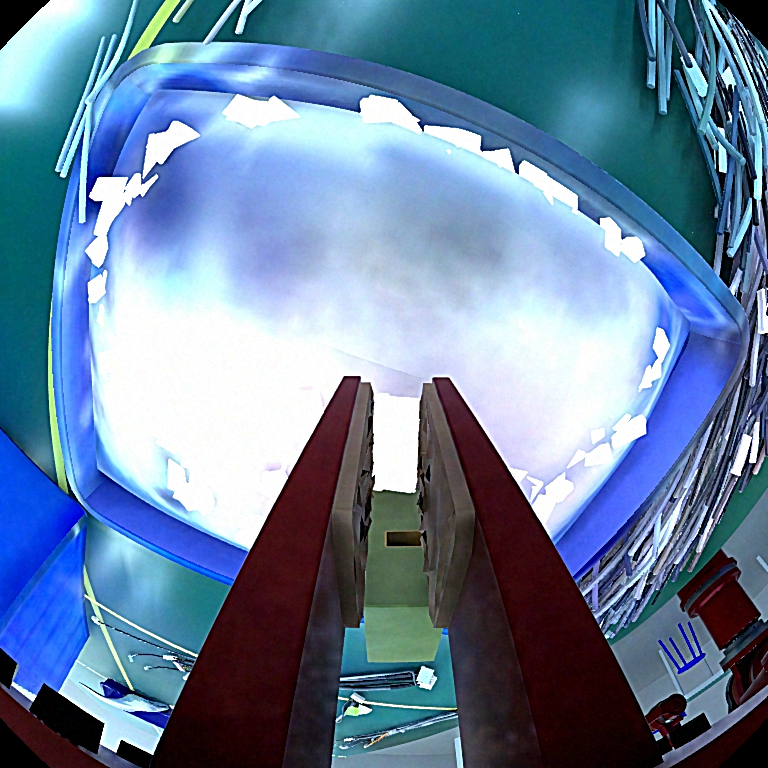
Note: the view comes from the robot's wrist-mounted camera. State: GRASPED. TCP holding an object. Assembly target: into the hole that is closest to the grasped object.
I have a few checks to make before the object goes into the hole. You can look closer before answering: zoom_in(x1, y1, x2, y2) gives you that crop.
zoom_in(220, 300, 550, 630)
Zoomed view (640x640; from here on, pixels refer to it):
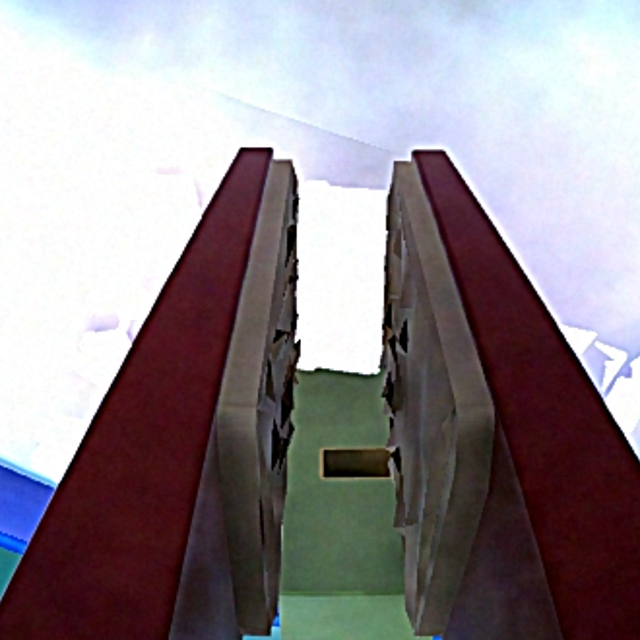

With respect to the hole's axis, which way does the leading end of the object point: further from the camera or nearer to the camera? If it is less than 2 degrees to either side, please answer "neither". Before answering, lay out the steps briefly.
Leading end at [340, 365]
20 mm back along its center line: [344, 192]
If it were straight, that would be at [344, 205]
The difference has a component of 17.1 px further from the camera
At about 4.19 px/mm, that's 17.1 / 4.19 = 4.1 mm
Its back end leans asin(4.1 / 20) = 12° that way, so its leading end points nearer to the camera
So: nearer

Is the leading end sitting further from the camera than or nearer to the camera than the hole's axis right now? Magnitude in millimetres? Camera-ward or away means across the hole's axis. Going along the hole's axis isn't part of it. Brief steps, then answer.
Leading end at [340, 365], hole at [358, 463]
Gap along the axis ≈ 27.2 mm
Pushed straight in, it lands at [335, 514]
Its miss has a component of 52.6 px nearer to the camera
Scale that way ≈ 5.15 px/mm
Offset = 52.6 / 5.15 = 10.2 mm
So: 10.2 mm nearer

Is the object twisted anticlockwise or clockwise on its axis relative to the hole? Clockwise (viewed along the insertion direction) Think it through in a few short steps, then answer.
Across its leading end, its midline runs from [300, 359] to [381, 370]
Matched to the hole, that would run from [298, 364] to [382, 365]
So it's rolled about 17° clockwise
So: clockwise

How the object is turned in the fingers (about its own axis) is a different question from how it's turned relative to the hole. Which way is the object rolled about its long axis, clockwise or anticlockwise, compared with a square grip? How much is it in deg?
16 degrees clockwise

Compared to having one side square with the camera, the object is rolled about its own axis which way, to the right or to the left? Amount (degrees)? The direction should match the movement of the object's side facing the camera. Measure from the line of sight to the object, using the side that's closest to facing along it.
14 degrees left

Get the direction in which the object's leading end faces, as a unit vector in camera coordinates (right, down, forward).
[-0.01, 0.98, 0.18]

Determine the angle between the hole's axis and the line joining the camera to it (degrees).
43

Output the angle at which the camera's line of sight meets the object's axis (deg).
63

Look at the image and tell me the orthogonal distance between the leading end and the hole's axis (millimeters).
10.6
